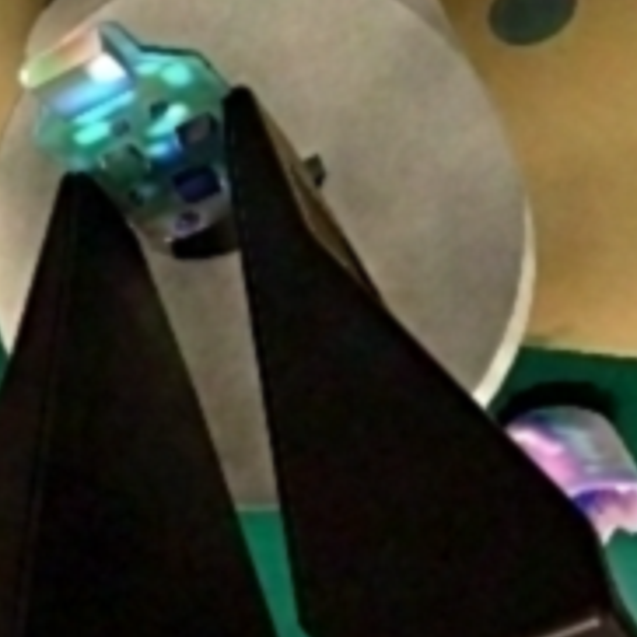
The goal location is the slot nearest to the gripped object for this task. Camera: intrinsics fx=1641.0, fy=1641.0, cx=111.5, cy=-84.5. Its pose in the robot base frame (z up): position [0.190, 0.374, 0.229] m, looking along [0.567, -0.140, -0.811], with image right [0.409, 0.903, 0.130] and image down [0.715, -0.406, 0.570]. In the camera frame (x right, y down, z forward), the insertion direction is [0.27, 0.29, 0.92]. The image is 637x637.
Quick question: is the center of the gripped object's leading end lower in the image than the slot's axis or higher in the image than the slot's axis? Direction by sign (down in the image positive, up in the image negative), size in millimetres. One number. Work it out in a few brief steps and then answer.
Leading end at (234, 212), slot at (240, 218)
Gap along the axis ≈ 19.9 mm
Pushed straight in, it lands at (265, 232)
Its miss has a component of 15.0 px down in the image
Scale that way ≈ 7.74 px/mm
Offset = 15.0 / 7.74 = 1.9 mm
Final answer: 1.9

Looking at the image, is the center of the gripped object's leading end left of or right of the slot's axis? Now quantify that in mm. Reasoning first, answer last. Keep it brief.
Leading end at (234, 212), slot at (240, 218)
Gap along the axis ≈ 19.9 mm
Pushed straight in, it lands at (265, 232)
Its miss has a component of 24.9 px right
Scale that way ≈ 7.55 px/mm
Offset = 24.9 / 7.55 = 3.3 mm
Final answer: right, 3.3 mm

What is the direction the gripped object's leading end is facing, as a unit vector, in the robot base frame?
[0.97, 0.12, -0.18]

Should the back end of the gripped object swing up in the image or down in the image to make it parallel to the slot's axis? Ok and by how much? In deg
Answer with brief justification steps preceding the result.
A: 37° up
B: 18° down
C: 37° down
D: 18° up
Leading end at (234, 212)
30 mm back along its center line: (111, 95)
If it were straight, that would be at (173, 174)
The difference has a component of 87.3 px up in the image
At about 9.52 px/mm, that's 87.3 / 9.52 = 9.2 mm
Its back end leans asin(9.2 / 30) = 18° that way, so its leading end points down in the image
Final answer: B

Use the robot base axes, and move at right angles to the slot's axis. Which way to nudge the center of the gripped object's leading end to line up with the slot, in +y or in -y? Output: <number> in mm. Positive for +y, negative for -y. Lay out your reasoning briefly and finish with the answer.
Move right ≈ -3.3 mm, along [0.19, 0.94, 0.29]
Move down in the image ≈ -1.9 mm, along [0.51, -0.34, 0.79]
y: -3.3 × 0.94 + -1.9 × -0.34 = -2.5 mm
Final answer: -2.5

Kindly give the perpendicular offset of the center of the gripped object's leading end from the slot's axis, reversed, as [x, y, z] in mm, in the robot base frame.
[-1.6, -2.4, -2.5]

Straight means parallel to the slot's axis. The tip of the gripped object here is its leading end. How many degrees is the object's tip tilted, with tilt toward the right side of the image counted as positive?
14°

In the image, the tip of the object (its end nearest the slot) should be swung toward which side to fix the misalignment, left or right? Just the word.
left
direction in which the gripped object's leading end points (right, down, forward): [0.49, 0.54, 0.69]
